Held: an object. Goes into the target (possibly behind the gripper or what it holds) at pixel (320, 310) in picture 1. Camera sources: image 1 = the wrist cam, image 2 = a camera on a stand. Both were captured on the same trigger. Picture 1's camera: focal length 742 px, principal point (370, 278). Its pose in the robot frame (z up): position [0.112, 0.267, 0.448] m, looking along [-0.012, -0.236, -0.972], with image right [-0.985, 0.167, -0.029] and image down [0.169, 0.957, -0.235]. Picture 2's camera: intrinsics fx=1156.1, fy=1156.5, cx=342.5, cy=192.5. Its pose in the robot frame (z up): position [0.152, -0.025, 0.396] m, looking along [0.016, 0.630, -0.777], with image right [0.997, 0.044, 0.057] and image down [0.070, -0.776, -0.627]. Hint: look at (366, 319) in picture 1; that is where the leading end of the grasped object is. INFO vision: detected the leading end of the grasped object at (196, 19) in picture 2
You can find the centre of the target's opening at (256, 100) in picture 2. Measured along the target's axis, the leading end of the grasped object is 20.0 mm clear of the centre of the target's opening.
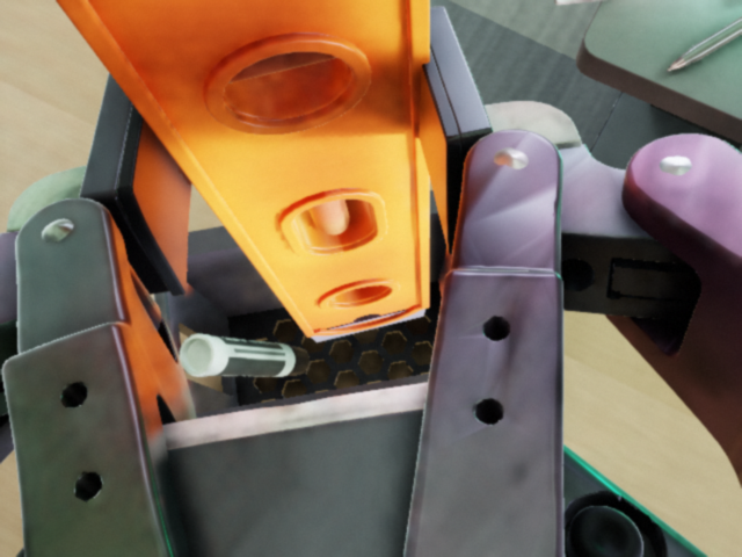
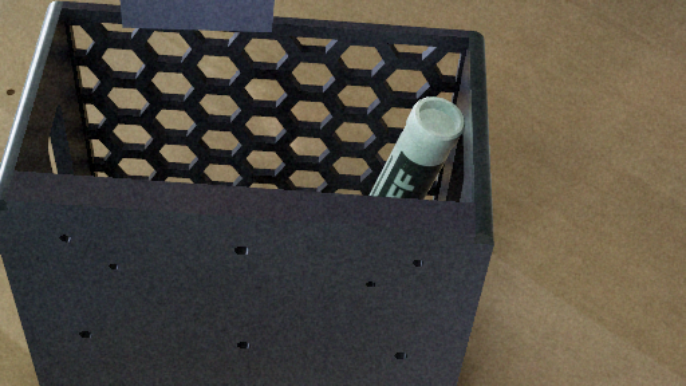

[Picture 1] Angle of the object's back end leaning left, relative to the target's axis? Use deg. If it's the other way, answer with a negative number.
0.9

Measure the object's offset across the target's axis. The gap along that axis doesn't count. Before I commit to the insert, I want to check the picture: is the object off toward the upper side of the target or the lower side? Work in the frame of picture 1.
It's off toward the lower side in the picture.

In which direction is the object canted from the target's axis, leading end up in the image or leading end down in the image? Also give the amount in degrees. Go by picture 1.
down, 1.4 degrees
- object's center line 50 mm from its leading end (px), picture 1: (358, 286)
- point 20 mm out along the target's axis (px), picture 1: (315, 300)
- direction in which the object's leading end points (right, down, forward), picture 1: [0.04, 0.26, 0.97]
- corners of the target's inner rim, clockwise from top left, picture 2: (61, 7), (469, 37), (475, 203), (13, 171)
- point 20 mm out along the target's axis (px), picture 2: (256, 49)
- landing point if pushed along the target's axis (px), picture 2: (199, 70)
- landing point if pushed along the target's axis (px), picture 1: (367, 328)
